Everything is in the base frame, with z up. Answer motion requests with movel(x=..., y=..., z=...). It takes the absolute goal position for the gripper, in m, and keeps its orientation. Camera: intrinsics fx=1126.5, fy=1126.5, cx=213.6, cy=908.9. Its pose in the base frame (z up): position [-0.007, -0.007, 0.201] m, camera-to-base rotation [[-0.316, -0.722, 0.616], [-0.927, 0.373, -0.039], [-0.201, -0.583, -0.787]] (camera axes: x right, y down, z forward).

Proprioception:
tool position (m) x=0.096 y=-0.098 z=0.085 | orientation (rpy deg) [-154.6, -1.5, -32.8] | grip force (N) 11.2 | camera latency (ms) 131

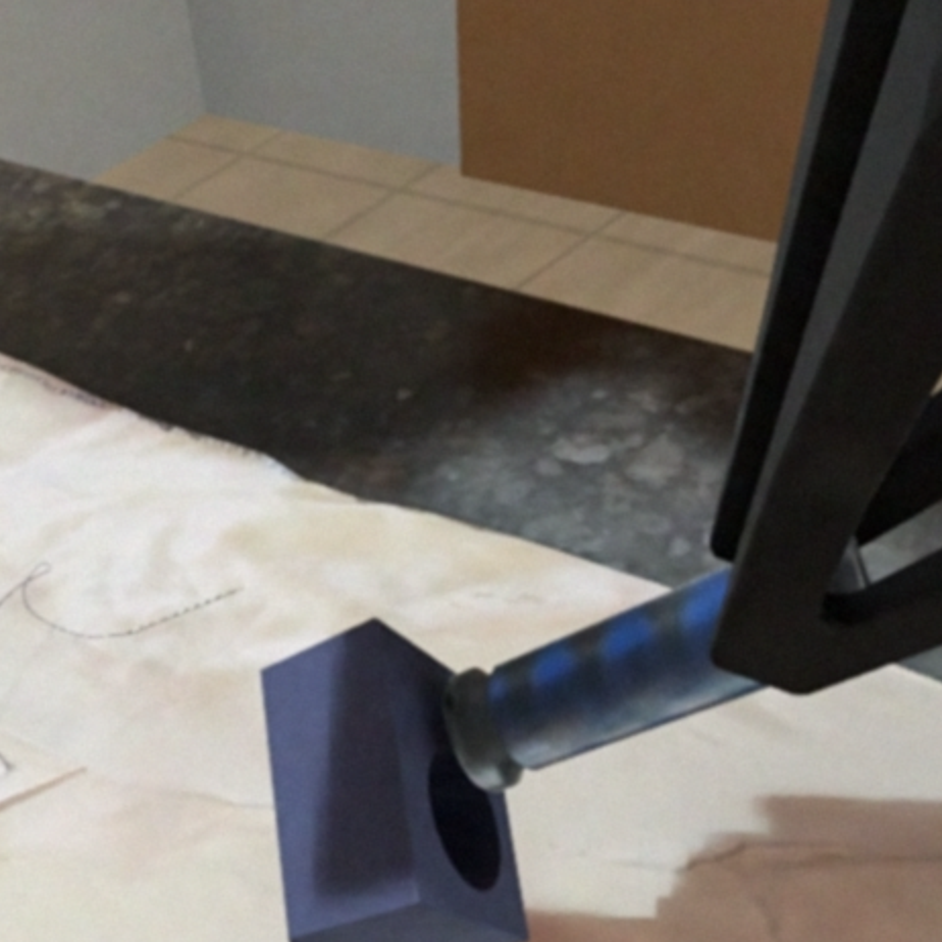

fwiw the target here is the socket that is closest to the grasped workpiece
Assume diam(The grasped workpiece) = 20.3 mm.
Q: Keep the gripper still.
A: movel(x=0.096, y=-0.098, z=0.085)
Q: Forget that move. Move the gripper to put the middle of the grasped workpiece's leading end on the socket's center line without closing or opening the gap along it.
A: movel(x=0.083, y=-0.093, z=0.081)
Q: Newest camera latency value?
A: 131 ms
